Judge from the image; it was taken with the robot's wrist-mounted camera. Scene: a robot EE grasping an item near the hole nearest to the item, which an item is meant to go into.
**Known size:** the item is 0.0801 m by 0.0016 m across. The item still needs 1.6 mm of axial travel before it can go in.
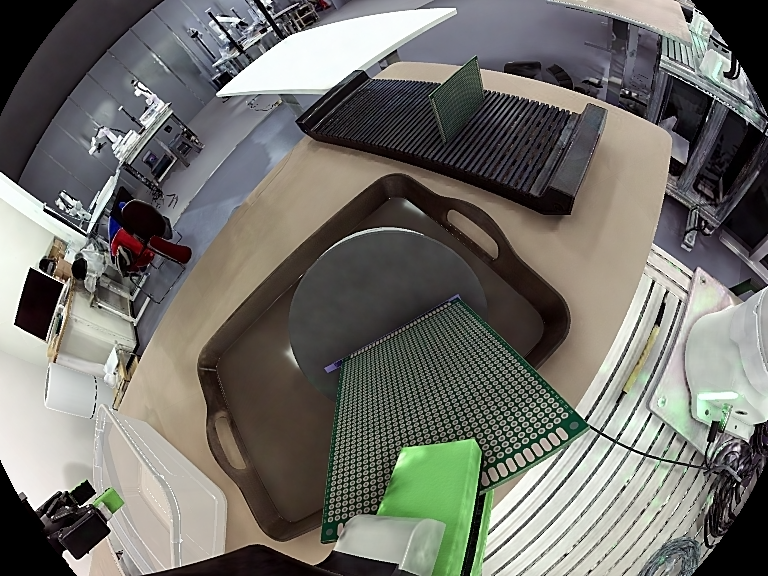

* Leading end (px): (400, 329)
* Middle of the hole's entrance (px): (390, 335)
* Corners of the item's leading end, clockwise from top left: (342, 358), (457, 296), (458, 299), (344, 360)
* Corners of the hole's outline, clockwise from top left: (333, 363), (448, 300), (450, 305), (336, 367)
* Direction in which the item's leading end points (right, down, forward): [-0.06, -0.24, 0.97]
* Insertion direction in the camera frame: [-0.05, -0.26, 0.97]
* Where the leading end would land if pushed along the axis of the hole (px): (399, 328)

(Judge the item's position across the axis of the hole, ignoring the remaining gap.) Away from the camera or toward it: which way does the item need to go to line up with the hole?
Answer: away

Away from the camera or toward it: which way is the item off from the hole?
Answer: toward

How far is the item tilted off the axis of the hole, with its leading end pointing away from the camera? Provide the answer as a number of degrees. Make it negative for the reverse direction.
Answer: 1

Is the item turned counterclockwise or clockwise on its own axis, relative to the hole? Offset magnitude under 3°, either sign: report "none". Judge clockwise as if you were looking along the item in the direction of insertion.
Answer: none
